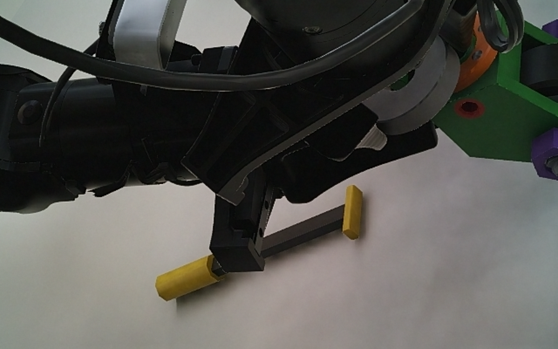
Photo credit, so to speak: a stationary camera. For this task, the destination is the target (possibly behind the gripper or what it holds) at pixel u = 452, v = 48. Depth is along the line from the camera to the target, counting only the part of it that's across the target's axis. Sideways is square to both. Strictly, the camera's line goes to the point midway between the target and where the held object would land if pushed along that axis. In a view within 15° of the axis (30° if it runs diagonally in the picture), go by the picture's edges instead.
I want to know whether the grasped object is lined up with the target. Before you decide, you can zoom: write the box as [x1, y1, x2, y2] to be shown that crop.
[258, 0, 558, 300]
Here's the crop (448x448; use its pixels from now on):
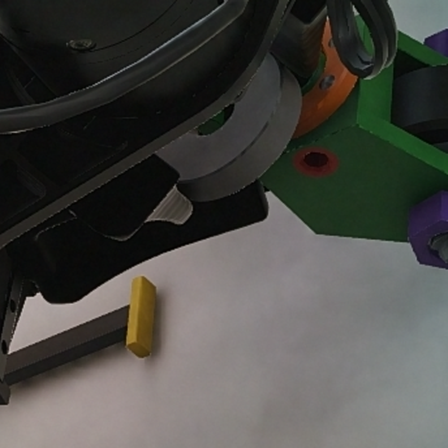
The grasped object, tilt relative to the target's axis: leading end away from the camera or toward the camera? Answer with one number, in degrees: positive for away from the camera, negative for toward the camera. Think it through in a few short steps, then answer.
If it were straight, the grasped object would be seen about 56° from end-on
It's seen about 53° from end-on
Its back end leans 56 - 53 = 3° toward the camera, so its leading end points away from the camera
Answer: 3
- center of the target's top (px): (290,72)
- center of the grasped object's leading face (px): (232,132)
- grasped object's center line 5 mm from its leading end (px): (222,123)
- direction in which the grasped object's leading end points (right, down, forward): [0.64, 0.52, 0.57]
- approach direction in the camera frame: [0.66, 0.53, 0.53]
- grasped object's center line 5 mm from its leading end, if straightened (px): (222,122)
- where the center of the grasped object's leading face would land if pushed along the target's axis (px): (241,141)
